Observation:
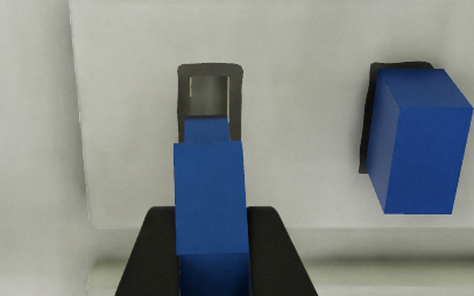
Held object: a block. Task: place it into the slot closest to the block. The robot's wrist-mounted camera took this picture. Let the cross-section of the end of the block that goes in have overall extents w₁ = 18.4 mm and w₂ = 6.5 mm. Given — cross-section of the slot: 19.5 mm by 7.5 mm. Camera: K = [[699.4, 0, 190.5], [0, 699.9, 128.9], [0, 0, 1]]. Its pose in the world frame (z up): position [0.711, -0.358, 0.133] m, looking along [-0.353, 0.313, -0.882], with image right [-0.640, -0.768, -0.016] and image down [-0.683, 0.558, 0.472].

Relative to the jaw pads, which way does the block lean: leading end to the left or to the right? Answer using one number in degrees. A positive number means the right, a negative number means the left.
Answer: 0
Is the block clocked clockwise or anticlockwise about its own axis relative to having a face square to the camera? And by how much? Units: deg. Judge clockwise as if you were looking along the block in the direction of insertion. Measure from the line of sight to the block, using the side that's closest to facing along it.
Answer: Clockwise, 1 degree
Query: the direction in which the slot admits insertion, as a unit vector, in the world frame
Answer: [0.00, 0.00, -1.00]
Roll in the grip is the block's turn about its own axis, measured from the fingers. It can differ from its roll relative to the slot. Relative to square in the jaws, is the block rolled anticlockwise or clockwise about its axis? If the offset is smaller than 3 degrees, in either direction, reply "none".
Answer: none
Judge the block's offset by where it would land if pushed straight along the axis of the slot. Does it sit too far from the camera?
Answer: No.
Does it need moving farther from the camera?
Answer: Yes.
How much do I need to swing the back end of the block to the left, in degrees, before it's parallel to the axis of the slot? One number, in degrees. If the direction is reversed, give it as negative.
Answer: 1
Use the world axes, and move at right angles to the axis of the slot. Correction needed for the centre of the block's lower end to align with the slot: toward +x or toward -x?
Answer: -x
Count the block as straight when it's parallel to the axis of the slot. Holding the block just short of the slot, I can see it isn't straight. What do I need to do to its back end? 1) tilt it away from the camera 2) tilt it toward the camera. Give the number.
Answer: 2
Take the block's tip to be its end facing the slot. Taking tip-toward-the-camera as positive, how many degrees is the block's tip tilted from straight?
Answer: 3 degrees
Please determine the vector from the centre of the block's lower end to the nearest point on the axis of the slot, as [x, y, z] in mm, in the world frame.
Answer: [-4.1, 2.6, 0.0]
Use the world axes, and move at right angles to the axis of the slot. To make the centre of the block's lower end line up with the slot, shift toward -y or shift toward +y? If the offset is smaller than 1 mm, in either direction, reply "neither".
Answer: +y
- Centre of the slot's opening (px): [209, 122]
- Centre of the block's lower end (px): [207, 165]
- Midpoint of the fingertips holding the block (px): [204, 221]
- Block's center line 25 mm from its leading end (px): [213, 276]
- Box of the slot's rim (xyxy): [189, 75, 230, 165]
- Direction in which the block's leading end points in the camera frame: [-0.01, -0.52, 0.85]
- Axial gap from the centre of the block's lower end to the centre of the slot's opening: 24 mm
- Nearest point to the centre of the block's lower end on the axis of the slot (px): [210, 190]
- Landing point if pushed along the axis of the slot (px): [206, 99]
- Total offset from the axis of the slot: 5 mm
